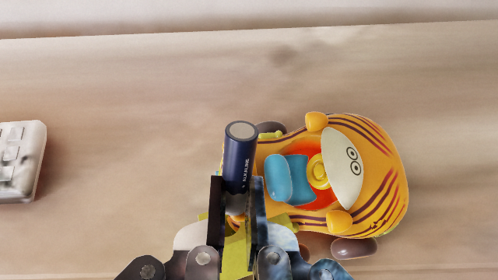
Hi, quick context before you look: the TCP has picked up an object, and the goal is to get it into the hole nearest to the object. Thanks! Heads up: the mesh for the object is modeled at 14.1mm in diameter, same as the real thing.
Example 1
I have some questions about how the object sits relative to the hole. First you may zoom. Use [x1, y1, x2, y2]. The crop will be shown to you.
[130, 80, 330, 280]
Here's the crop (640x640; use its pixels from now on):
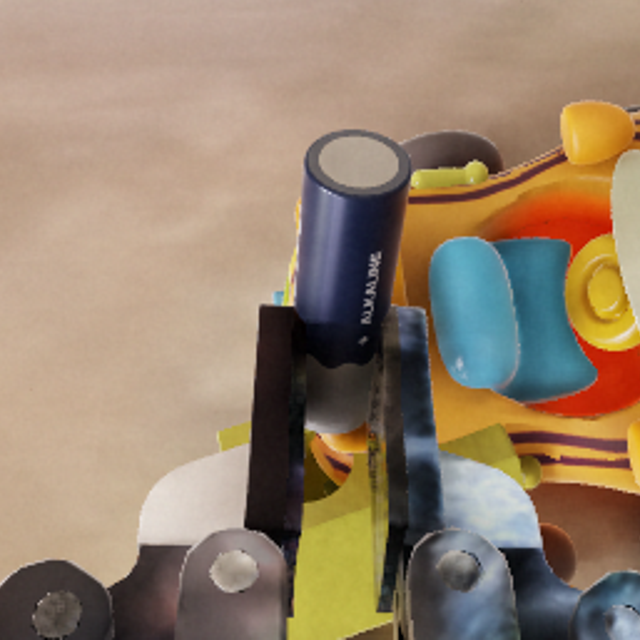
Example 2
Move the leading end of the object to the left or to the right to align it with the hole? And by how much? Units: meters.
Left, 0.0065 m
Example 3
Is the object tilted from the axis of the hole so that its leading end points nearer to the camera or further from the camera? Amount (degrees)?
Further, 8°
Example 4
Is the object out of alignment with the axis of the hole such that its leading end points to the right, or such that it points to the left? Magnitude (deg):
Left, 16°
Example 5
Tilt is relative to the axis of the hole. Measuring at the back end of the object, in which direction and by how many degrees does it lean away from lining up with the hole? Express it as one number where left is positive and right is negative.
-16°
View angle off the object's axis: 38°
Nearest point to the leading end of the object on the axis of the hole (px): (277, 380)
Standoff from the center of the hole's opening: 0.0236 m
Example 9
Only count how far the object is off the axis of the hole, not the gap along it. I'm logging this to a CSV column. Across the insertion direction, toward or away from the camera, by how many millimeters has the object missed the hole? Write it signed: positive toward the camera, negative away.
9.1
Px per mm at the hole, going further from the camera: 4.4
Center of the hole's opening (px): (311, 465)
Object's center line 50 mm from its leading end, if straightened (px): (241, 159)
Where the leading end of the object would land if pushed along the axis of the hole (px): (360, 490)
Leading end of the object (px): (329, 403)
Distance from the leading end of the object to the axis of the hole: 0.0112 m
